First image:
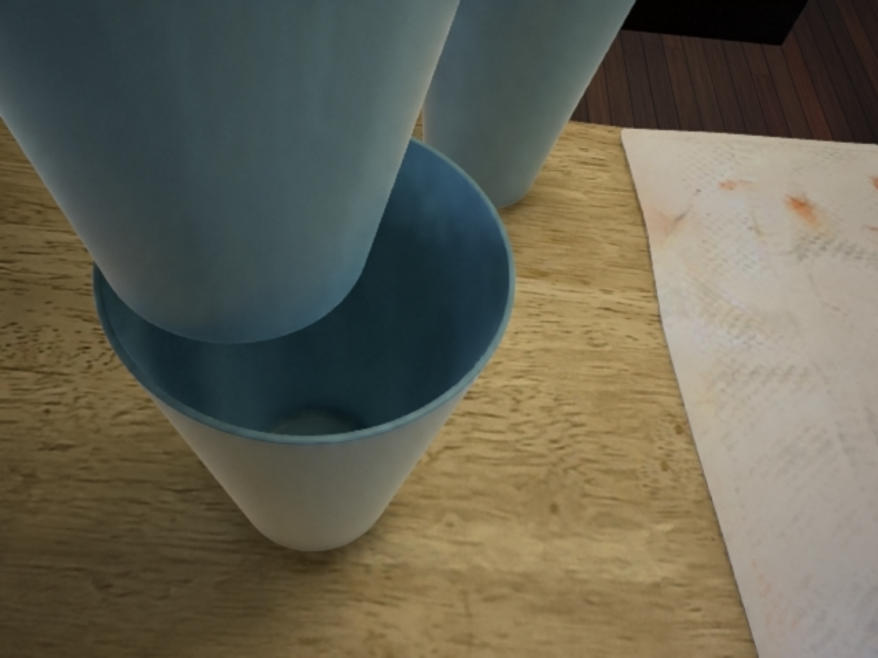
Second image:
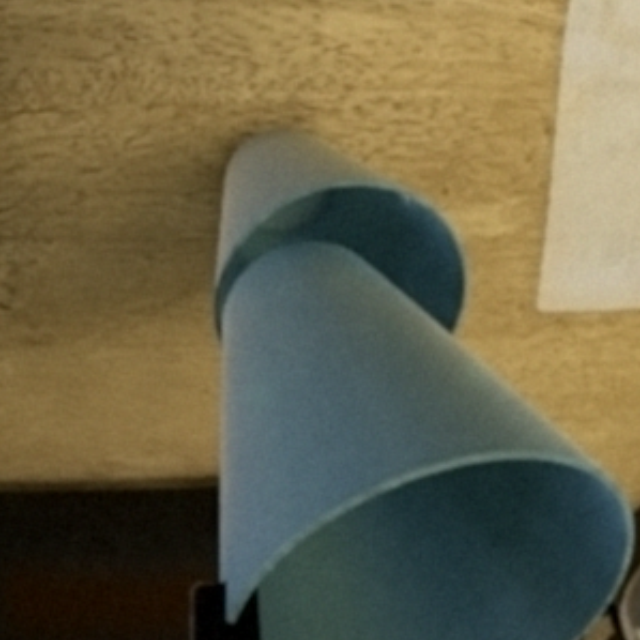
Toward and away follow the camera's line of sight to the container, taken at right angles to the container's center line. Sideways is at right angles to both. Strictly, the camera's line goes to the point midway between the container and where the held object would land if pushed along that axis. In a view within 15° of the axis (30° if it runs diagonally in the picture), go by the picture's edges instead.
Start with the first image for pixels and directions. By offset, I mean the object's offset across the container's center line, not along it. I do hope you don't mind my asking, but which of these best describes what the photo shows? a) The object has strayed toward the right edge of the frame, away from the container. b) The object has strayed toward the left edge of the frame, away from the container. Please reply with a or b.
b

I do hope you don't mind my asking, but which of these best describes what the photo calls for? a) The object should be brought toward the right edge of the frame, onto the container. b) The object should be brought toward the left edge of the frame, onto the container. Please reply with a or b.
a

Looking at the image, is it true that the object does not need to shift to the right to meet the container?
No
